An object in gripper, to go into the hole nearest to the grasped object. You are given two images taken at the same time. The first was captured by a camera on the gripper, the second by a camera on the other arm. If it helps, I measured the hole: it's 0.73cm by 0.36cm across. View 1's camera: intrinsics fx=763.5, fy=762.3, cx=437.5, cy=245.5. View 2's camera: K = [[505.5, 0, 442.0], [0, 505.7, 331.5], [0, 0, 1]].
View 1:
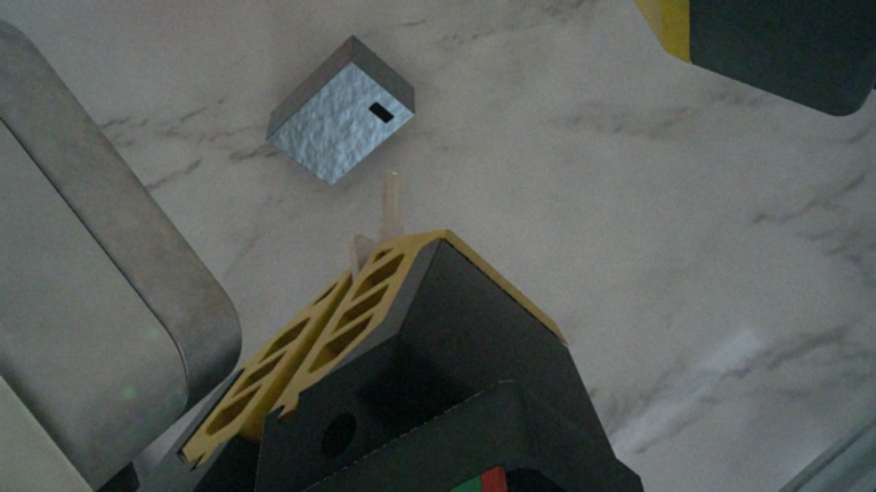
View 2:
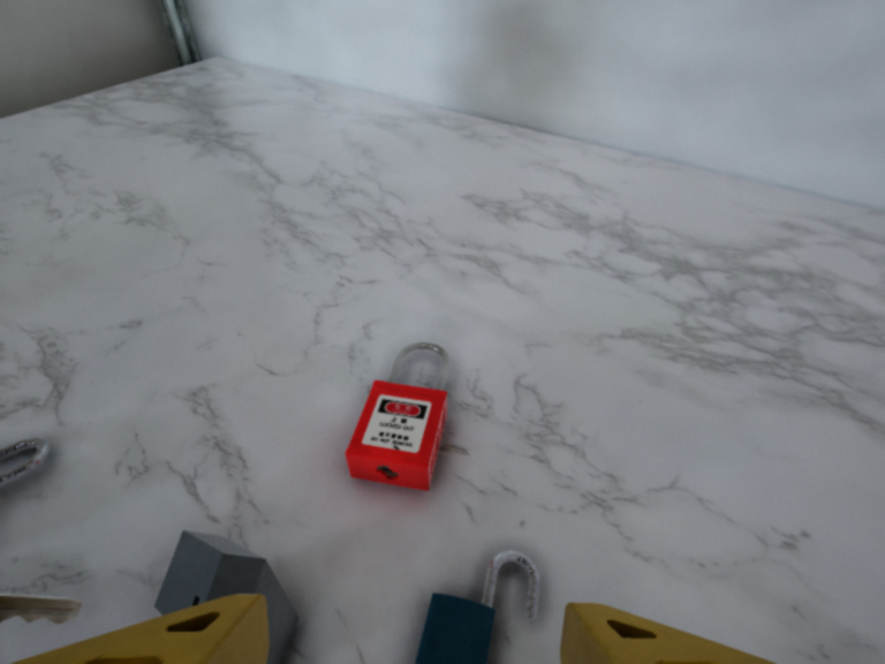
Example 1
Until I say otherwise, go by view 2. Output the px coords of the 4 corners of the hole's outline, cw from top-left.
(195, 595), (199, 598), (190, 625), (186, 621)

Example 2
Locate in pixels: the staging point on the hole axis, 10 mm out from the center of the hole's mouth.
(158, 608)

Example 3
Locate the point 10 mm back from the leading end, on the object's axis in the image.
(33, 608)

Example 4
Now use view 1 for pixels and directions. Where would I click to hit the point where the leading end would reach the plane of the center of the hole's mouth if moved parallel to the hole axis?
(391, 105)

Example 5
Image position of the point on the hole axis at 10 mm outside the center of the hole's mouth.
(380, 133)

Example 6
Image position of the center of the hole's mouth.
(381, 112)

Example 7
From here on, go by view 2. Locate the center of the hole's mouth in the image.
(193, 610)

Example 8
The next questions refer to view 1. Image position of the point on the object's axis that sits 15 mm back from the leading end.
(392, 210)

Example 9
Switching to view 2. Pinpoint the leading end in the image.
(79, 610)

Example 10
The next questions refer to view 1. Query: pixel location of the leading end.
(391, 172)

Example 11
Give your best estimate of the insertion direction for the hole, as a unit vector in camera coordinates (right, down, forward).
[-0.04, -0.69, 0.73]

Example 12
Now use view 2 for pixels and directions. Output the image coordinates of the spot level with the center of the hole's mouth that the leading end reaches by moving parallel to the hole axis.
(197, 615)

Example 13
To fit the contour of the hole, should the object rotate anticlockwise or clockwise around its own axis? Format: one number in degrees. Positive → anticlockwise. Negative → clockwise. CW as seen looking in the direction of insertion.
-2

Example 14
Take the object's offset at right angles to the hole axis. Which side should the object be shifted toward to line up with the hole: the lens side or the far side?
the far side

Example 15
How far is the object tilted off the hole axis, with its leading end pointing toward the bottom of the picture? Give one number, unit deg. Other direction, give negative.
0
